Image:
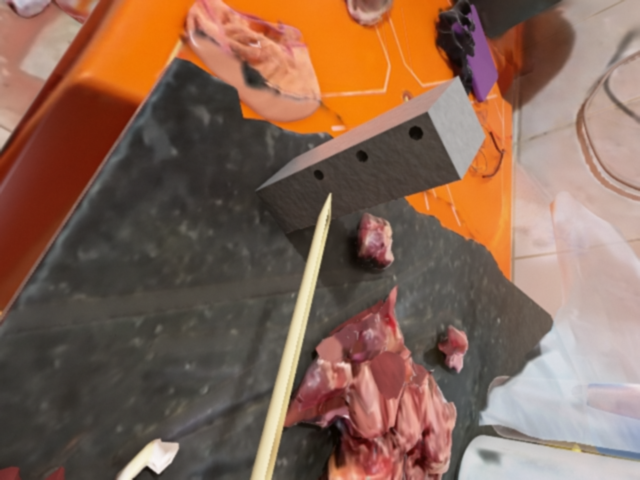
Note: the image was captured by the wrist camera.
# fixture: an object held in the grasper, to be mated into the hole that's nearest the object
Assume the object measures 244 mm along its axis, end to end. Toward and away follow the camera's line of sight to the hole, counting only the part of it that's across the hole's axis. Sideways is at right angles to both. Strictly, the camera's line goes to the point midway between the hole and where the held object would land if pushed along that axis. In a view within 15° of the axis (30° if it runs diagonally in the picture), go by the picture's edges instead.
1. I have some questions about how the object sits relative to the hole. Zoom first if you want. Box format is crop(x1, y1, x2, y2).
crop(260, 120, 390, 250)
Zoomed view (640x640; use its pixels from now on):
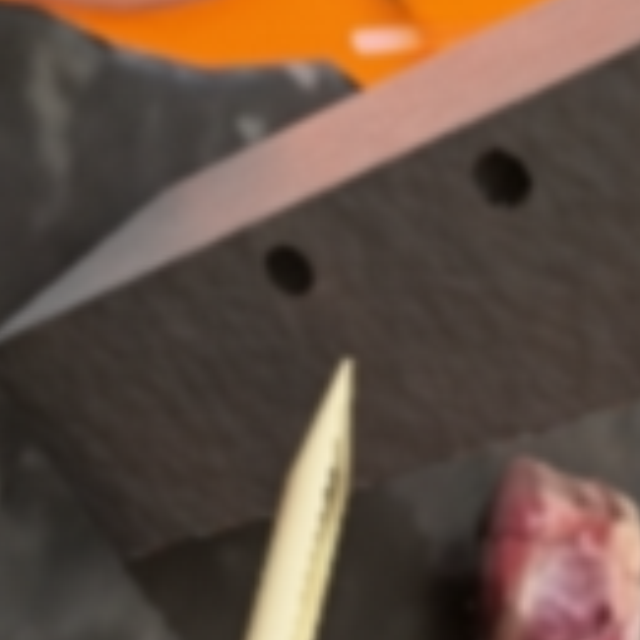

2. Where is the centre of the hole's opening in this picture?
(501, 179)

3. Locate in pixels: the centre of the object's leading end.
(347, 362)

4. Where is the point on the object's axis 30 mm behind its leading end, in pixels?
(284, 618)

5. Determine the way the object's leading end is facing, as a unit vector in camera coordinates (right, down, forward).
[0.17, -0.71, 0.68]

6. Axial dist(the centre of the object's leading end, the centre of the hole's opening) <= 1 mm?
No

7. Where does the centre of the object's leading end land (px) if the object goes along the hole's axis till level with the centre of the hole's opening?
(496, 205)

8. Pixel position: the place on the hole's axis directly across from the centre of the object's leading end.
(351, 335)

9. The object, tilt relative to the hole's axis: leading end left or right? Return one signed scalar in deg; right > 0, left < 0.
-18.6

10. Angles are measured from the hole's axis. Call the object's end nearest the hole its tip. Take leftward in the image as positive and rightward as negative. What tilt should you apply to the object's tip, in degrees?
-18.6°

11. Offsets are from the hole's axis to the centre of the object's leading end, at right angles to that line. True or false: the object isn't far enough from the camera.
False
